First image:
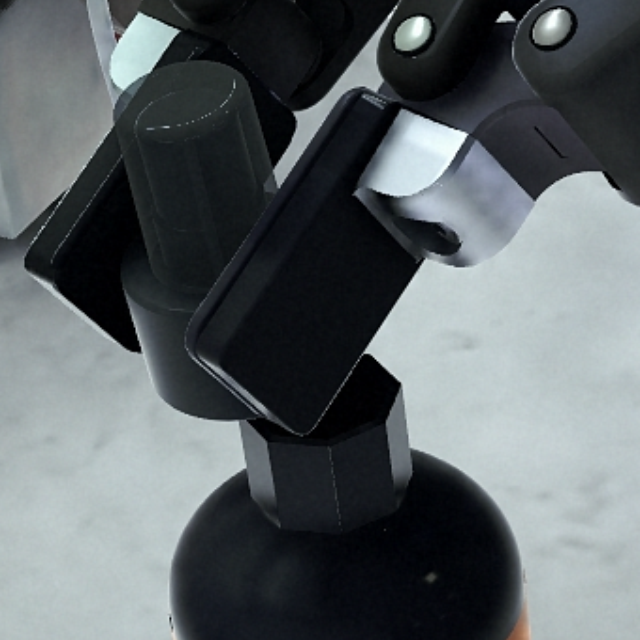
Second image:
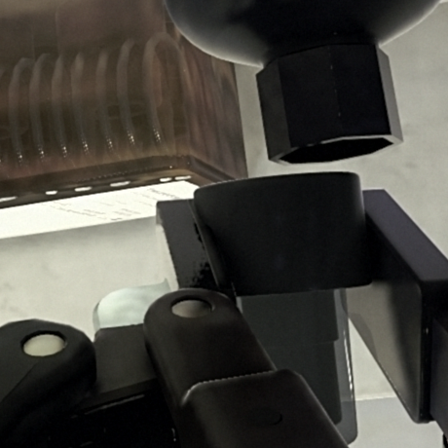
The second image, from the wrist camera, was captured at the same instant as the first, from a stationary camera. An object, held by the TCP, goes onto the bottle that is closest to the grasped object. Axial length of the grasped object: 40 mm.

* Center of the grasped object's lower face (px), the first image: (250, 357)
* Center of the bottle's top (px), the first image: (319, 396)
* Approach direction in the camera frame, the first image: [0.14, 0.82, 0.56]
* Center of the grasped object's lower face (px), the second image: (275, 181)
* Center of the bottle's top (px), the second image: (334, 151)
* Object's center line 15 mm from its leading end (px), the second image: (285, 277)
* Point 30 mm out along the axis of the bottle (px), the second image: (366, 346)
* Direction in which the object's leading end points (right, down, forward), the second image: [-0.08, -0.99, 0.13]
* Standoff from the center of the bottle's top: 3.3 mm
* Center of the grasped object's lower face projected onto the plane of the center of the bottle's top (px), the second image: (272, 161)
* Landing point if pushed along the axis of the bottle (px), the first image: (253, 378)

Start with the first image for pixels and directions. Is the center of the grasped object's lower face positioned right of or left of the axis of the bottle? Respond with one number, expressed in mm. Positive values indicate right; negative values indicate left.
-7.9

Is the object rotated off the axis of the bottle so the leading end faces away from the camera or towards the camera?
Away

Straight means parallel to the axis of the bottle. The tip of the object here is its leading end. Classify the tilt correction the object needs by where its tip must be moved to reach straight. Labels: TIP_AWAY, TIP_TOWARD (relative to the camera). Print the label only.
TIP_TOWARD

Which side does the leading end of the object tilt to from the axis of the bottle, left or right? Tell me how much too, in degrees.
5 deg right

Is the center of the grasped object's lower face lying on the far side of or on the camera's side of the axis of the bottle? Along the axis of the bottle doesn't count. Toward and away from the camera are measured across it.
Far side

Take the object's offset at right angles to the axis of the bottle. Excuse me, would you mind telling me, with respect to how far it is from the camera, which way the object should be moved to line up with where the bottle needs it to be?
Nearer the camera
